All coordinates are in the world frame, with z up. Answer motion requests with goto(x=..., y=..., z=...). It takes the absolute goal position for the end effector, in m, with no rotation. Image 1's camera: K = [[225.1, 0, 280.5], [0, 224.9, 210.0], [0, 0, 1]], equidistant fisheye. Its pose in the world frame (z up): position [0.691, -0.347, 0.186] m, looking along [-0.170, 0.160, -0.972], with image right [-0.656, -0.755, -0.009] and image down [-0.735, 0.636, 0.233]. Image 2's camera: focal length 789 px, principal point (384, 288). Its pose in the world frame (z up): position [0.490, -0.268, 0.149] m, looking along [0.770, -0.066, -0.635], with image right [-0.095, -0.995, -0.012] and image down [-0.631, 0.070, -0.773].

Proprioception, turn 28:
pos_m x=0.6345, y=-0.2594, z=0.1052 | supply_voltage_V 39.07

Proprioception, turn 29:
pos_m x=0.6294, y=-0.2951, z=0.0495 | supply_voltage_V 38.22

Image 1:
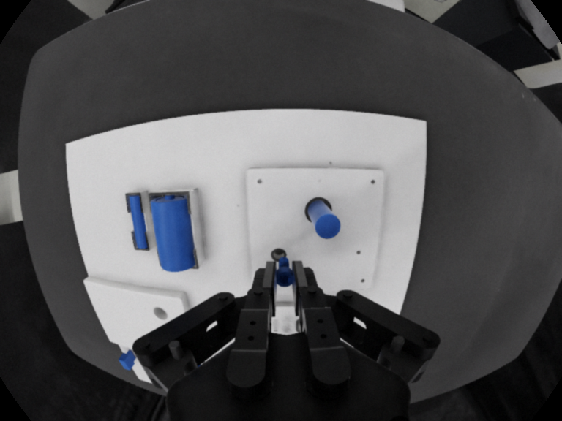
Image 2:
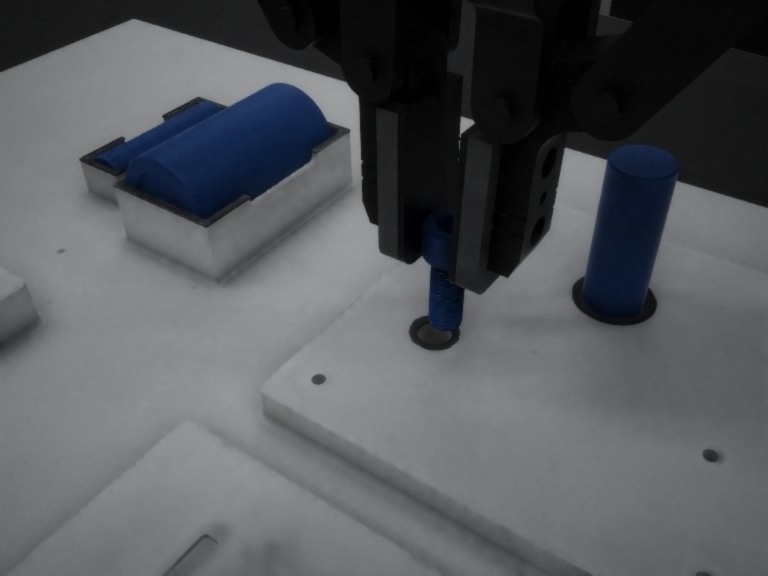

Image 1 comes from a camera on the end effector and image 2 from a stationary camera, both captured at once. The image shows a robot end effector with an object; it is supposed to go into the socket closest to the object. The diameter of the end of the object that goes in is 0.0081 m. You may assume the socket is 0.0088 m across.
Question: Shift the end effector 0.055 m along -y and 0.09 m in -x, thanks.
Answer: goto(x=0.5394, y=-0.3501, z=0.0495)
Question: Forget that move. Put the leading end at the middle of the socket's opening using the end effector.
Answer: goto(x=0.6336, y=-0.2933, z=0.0421)
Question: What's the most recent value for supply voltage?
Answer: 38.22 V
